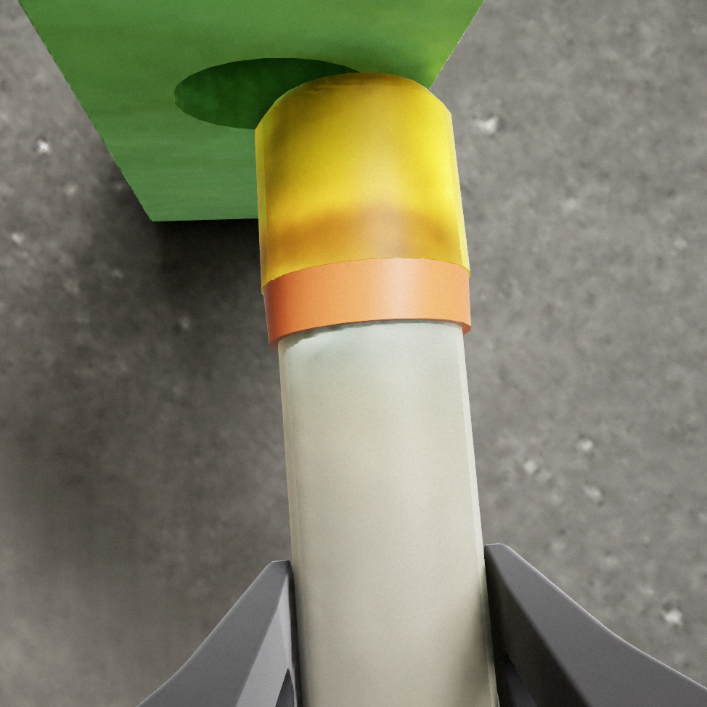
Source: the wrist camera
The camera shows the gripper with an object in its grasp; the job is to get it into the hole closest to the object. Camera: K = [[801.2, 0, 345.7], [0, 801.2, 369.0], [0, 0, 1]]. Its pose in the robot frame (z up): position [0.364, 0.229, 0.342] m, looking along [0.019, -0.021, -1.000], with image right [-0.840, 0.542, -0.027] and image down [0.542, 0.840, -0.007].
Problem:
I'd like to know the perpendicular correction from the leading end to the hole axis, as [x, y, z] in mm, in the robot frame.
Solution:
[9.7, -5.5, -3.8]
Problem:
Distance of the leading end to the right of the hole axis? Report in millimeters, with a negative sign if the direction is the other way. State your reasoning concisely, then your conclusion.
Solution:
Leading end at [351, 112], hole at [275, 98]
Gap along the axis ≈ 4.1 mm
Pushed straight in, it lands at [350, 84]
Its miss has a component of 74.8 px to the right
Scale that way ≈ 6.82 px/mm
Offset = 74.8 / 6.82 = 11.0 mm
=> 11.0
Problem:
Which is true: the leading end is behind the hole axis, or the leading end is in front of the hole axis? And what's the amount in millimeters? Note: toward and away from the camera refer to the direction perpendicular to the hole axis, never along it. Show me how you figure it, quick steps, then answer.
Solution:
Leading end at [351, 112], hole at [275, 98]
Gap along the axis ≈ 4.1 mm
Pushed straight in, it lands at [350, 84]
Its miss has a component of 10.6 px toward the viewer
Scale that way ≈ 2.44 px/mm
Offset = 10.6 / 2.44 = 4.3 mm
=> 4.3 mm in front
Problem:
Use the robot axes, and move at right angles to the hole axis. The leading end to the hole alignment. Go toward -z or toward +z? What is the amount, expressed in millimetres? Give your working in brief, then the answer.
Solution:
Move to the right ≈ -11.0 mm, along [-0.87, 0.49, -0.05]
Move away from the viewer ≈ 4.3 mm, along [0.04, -0.03, -1.00]
z: -11.0 × -0.05 + 4.3 × -1.0 = -3.8 mm
=> 3.8 mm -z
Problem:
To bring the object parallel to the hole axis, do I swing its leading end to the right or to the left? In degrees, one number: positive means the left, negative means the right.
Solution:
-1
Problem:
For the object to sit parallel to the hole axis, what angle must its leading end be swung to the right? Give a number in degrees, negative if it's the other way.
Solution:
1
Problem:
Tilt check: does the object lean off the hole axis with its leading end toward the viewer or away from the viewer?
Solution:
away
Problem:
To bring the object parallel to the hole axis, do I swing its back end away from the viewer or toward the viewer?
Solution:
away
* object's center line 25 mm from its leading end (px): [365, 282]
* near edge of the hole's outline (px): [268, 57]
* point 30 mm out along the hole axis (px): [286, 298]
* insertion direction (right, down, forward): [-0.05, -1.00, 0.01]
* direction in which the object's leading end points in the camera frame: [-0.08, -0.99, 0.12]
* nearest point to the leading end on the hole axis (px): [277, 125]
